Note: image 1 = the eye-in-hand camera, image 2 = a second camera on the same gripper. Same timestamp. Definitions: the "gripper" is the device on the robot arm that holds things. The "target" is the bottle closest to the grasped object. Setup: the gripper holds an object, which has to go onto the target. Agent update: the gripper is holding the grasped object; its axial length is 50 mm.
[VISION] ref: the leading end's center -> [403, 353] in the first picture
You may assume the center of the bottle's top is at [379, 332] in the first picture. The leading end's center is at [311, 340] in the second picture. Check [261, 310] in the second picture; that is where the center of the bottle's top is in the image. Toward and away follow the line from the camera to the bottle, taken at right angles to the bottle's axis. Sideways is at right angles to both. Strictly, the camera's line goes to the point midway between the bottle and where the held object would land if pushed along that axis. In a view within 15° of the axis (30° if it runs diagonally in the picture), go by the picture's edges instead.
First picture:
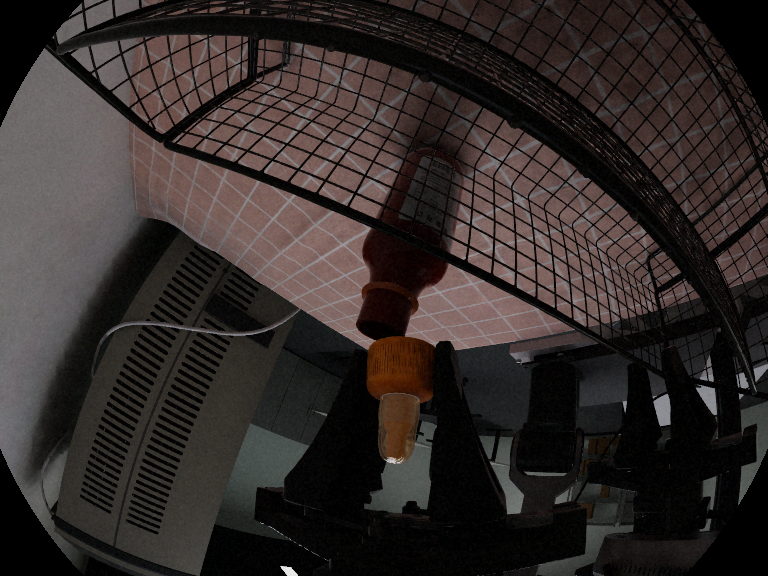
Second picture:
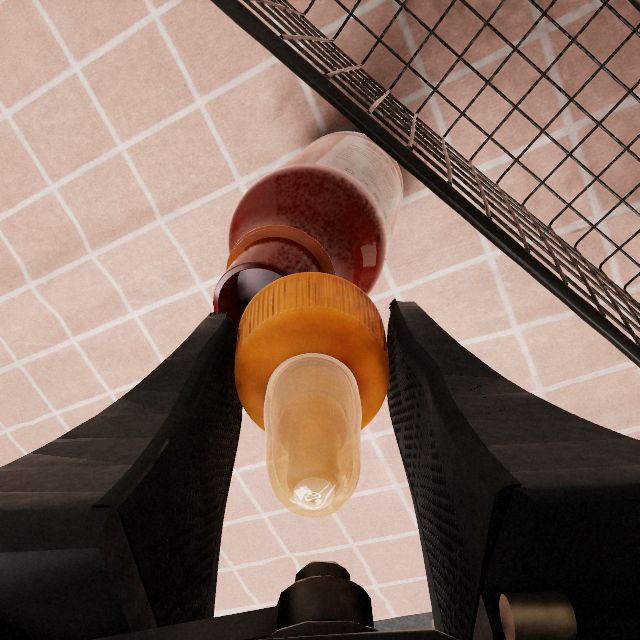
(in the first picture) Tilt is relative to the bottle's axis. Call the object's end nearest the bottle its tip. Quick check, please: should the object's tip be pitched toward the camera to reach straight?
Yes
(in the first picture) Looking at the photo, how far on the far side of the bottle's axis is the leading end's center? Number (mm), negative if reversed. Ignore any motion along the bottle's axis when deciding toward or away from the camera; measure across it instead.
-3.8
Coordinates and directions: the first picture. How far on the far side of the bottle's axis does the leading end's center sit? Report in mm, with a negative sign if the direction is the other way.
-3.8
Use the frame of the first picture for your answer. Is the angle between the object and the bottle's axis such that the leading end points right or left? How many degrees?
9.3 degrees left
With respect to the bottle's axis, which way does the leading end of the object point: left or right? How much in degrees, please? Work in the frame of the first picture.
9.3 degrees left
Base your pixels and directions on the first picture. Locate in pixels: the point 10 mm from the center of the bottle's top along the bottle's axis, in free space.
[373, 351]
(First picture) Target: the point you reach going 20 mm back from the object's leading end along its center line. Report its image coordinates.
[399, 394]
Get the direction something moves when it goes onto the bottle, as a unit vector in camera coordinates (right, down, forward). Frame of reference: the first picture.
[0.28, -0.81, 0.52]
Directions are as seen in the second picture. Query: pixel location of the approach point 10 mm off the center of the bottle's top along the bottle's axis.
[248, 329]
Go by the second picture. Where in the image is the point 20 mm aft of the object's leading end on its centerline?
[311, 387]
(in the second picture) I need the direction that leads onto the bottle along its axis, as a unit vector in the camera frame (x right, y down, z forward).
[0.19, -0.44, 0.88]
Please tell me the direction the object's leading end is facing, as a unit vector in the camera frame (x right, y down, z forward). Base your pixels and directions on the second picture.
[-0.01, -0.40, 0.92]
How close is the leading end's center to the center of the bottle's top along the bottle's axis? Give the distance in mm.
8.3 mm
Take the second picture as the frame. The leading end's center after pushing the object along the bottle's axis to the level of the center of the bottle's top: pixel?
[318, 324]
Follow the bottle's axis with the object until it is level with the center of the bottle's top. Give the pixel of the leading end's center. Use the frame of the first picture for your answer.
[408, 337]
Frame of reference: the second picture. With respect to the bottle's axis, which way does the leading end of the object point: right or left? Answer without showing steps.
left
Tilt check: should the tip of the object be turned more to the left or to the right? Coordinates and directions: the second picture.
right
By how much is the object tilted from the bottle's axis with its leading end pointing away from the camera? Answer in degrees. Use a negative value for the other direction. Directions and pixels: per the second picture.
8.0
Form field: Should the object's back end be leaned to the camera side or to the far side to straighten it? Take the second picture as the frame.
The back end should be leaned 8.0° to the far side.
